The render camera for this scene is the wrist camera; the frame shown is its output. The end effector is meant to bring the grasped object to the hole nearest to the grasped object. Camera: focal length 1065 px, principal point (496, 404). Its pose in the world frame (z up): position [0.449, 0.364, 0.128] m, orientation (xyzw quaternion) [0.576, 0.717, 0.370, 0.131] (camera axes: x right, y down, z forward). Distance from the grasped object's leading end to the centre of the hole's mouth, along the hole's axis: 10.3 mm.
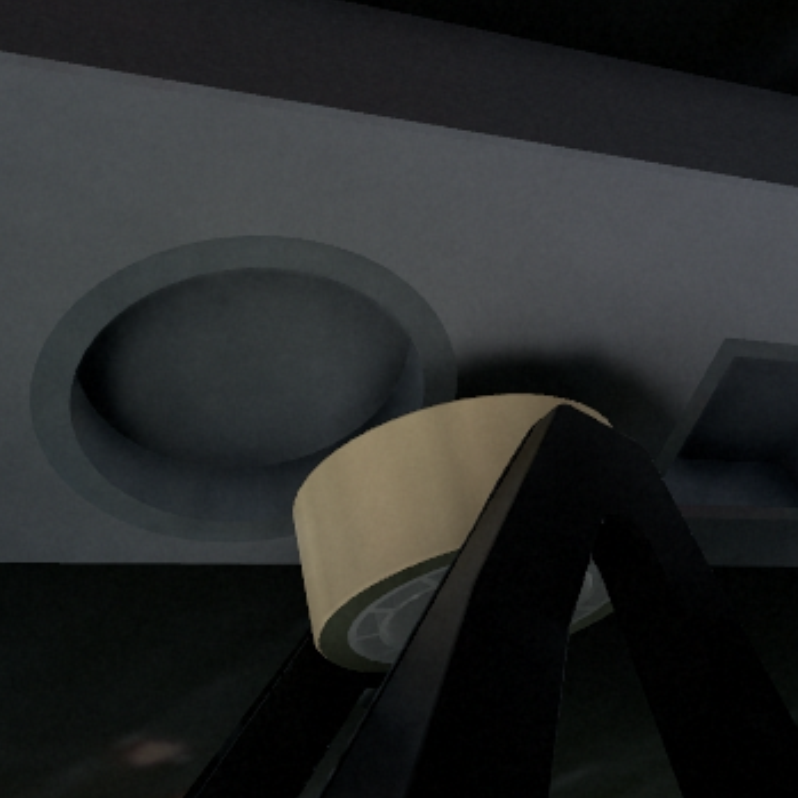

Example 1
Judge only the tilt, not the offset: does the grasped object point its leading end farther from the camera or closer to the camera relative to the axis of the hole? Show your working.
Leading end at (457, 483)
10 mm back along its center line: (476, 554)
If it were straight, that would be at (475, 544)
The difference has a component of 12.5 px farther from the camera
At about 4.99 px/mm, that's 12.5 / 4.99 = 2.5 mm
Its tail end leans asin(2.5 / 10) = 14° that way, so its leading end points closer to the camera
Final answer: closer
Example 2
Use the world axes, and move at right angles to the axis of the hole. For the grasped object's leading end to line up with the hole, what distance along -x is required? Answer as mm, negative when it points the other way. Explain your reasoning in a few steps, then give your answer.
Move right ≈ -22.9 mm, along [-0.36, 0.93, 0.00]
Move farther from the camera ≈ -10.5 mm, along [0.93, 0.36, 0.00]
x: -22.9 × -0.36 + -10.5 × 0.93 = -1.5 mm
Final answer: 1.5
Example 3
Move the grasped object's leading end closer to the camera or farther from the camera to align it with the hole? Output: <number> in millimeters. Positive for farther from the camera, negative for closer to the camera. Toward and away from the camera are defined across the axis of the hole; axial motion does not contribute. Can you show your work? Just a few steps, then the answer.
Leading end at (457, 483), hole at (254, 408)
Gap along the axis ≈ 10.3 mm
Pushed straight in, it lands at (441, 427)
Its miss has a component of 57.4 px farther from the camera
Scale that way ≈ 5.48 px/mm
Offset = 57.4 / 5.48 = 10.5 mm
Final answer: -10.5
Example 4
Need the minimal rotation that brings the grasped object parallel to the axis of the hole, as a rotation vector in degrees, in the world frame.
[5, -13, 0]
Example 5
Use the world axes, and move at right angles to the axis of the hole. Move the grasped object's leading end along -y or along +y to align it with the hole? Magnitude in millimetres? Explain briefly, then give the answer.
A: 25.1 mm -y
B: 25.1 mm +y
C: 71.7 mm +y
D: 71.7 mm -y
Move right ≈ -22.9 mm, along [-0.36, 0.93, 0.00]
Move farther from the camera ≈ -10.5 mm, along [0.93, 0.36, 0.00]
y: -22.9 × 0.93 + -10.5 × 0.36 = -25.1 mm
Final answer: A
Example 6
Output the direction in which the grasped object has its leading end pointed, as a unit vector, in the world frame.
[-0.23, -0.09, -0.97]
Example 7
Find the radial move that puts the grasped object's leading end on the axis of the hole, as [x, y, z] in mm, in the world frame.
[-1.6, -25.1, 0.0]
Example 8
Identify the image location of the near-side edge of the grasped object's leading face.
(454, 399)
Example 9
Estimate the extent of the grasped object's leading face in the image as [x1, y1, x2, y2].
[293, 392, 615, 557]
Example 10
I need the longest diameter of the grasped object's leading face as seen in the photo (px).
333
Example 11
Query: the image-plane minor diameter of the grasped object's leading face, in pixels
146
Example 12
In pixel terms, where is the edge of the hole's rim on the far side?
(287, 516)
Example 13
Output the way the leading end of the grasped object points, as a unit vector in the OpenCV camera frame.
[-0.24, -0.84, 0.49]
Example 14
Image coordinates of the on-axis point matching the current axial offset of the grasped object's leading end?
(262, 467)
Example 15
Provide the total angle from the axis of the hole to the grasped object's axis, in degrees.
14
